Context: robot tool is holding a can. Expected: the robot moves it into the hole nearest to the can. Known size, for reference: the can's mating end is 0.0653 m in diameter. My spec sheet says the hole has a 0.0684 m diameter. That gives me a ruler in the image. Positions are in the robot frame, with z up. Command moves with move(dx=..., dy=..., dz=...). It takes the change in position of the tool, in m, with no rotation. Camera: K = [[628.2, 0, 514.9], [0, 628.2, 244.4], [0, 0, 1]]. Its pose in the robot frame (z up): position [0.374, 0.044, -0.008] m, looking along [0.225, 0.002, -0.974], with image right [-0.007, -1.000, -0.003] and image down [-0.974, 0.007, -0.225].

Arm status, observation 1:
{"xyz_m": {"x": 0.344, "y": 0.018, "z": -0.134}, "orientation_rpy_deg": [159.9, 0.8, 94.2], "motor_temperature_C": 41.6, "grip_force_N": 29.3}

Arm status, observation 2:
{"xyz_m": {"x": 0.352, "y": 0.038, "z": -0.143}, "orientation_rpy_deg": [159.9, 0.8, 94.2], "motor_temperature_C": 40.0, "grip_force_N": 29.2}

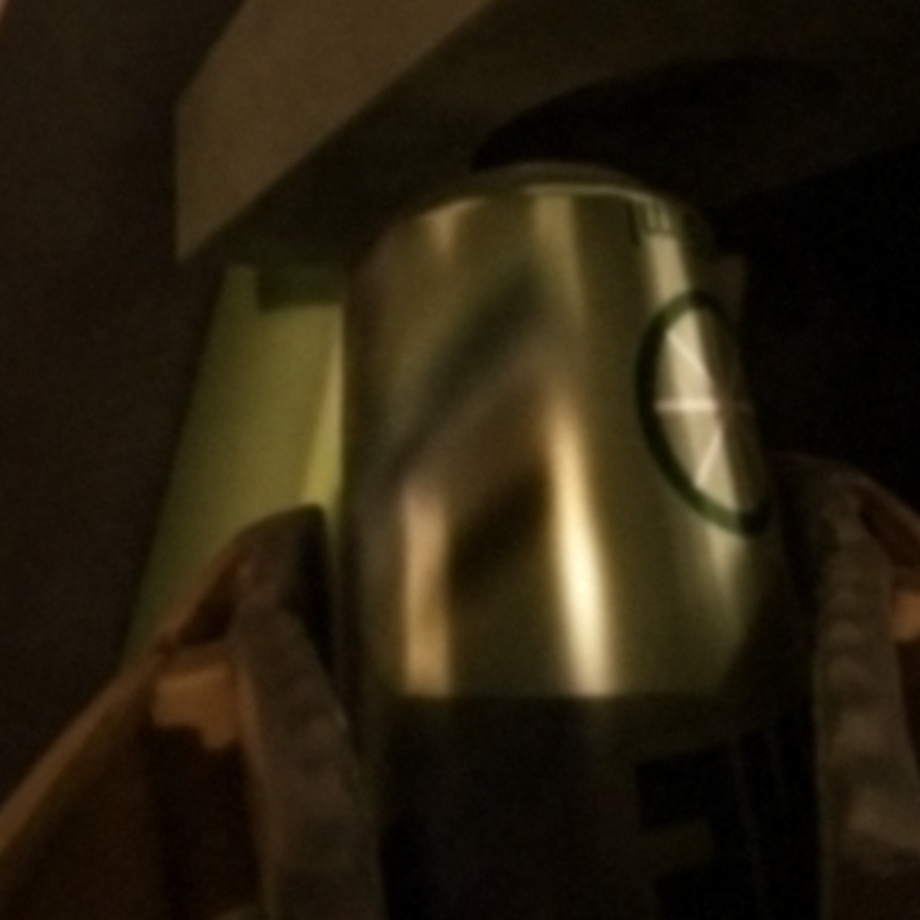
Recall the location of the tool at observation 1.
{"x": 0.344, "y": 0.018, "z": -0.134}
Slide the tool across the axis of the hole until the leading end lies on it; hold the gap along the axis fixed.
move(dx=0.003, dy=-0.025, dz=0.000)
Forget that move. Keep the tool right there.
move(dx=0.000, dy=0.000, dz=0.000)
